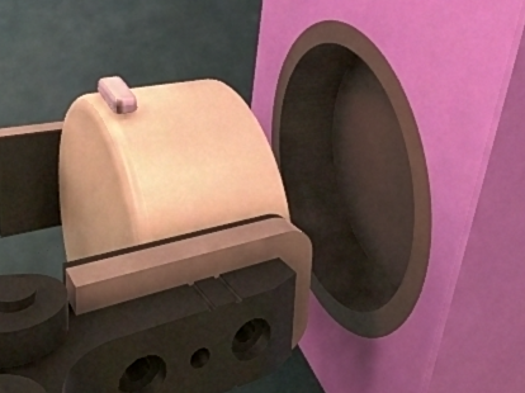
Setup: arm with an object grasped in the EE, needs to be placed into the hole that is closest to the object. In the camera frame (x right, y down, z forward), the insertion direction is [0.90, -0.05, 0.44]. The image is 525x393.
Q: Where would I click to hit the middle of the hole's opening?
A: (334, 173)
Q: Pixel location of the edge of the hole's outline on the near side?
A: (409, 159)
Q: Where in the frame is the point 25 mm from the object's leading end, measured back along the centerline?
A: (102, 239)
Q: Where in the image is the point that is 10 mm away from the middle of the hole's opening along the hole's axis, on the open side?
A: (294, 179)
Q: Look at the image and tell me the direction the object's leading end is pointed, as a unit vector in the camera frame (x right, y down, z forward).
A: [0.84, -0.08, 0.54]
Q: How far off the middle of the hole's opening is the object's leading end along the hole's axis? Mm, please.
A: 26.2 mm
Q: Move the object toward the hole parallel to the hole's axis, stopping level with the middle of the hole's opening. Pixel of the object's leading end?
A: (333, 190)
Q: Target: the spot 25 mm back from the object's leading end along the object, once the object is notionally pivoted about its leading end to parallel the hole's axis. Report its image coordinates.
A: (98, 231)
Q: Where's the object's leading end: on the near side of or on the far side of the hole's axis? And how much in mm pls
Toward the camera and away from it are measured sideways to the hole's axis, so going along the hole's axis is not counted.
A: far side, 1.7 mm
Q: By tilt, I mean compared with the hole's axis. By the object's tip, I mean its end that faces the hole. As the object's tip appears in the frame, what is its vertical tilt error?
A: Tip tilted up
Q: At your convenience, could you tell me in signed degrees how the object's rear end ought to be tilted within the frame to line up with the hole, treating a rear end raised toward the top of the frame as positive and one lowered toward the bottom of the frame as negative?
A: +3.7°
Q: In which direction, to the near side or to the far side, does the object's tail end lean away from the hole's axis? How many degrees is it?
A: near side, 5.7 degrees
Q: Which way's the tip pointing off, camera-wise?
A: Away from the camera.
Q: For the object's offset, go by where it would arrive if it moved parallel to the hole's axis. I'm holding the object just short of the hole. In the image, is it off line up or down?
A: down
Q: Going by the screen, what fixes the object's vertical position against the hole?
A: Bring it higher
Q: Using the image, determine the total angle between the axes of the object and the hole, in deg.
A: 6.8 degrees
